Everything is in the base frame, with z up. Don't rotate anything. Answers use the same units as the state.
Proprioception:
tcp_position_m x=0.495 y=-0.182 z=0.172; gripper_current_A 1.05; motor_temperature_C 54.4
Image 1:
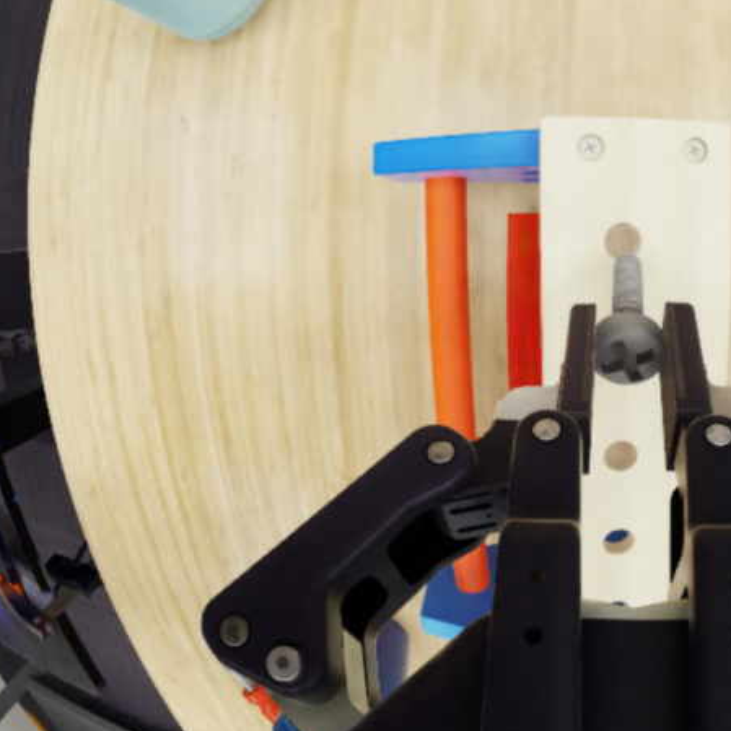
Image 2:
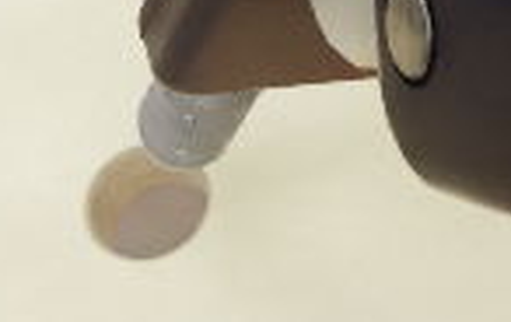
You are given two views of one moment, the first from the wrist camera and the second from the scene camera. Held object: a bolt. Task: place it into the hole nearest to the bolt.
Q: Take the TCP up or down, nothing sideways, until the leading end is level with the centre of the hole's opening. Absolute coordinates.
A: x=0.495 y=-0.182 z=0.163

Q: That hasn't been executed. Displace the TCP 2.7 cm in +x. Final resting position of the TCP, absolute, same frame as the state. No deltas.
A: x=0.522 y=-0.182 z=0.172
